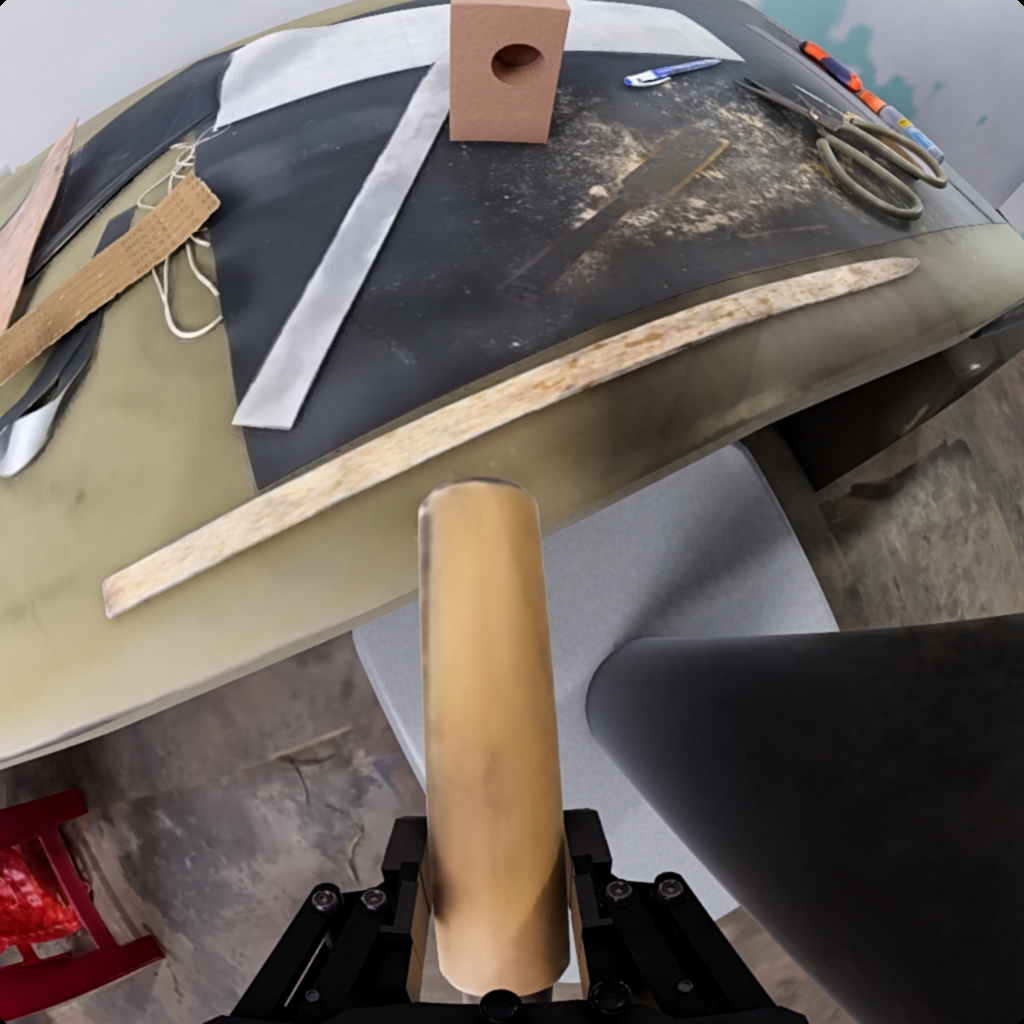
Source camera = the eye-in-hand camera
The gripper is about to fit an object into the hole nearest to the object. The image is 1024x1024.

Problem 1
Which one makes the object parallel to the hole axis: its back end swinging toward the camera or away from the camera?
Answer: Away
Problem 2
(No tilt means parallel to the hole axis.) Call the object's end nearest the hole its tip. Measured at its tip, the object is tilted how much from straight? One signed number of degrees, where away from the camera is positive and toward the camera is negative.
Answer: +11.1°
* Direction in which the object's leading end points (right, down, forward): [-0.06, -0.90, 0.43]
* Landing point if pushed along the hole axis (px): [477, 51]
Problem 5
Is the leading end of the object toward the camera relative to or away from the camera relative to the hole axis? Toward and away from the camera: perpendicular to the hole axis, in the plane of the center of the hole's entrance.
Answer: Toward
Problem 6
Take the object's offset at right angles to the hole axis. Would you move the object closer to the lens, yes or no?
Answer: No
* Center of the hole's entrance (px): [518, 64]
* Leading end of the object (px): [478, 498]
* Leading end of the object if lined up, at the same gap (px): [562, 505]
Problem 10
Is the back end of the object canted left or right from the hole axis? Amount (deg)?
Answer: Right, 1.4°
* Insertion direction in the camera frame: [-0.04, -0.97, 0.24]
